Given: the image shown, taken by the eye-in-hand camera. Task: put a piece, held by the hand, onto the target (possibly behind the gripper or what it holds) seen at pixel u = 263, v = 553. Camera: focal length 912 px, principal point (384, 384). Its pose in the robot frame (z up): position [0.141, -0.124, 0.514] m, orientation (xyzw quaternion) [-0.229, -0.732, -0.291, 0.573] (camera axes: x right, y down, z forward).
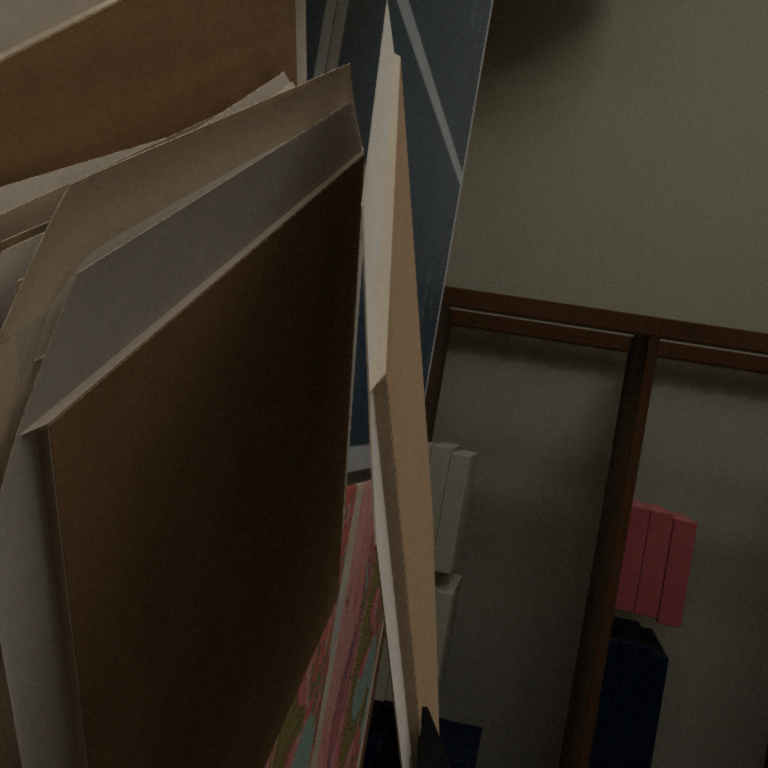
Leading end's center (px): (411, 482)
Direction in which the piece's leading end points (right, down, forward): [-1.00, 0.06, 0.07]
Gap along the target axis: 37 mm
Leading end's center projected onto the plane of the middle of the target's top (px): (280, 458)

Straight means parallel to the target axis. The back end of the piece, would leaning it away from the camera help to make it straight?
No

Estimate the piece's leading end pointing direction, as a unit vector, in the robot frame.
[0.23, 0.08, -0.97]

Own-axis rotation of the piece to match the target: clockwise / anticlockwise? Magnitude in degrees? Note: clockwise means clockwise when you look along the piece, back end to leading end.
5.9 degrees clockwise

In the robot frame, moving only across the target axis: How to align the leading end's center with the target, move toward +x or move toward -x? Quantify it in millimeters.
19 mm +x

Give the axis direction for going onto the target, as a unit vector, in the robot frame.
[0.00, 0.00, -1.00]

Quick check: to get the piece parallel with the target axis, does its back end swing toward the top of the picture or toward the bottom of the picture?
Down

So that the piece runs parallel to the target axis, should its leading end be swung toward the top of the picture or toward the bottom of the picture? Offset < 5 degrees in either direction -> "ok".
Up
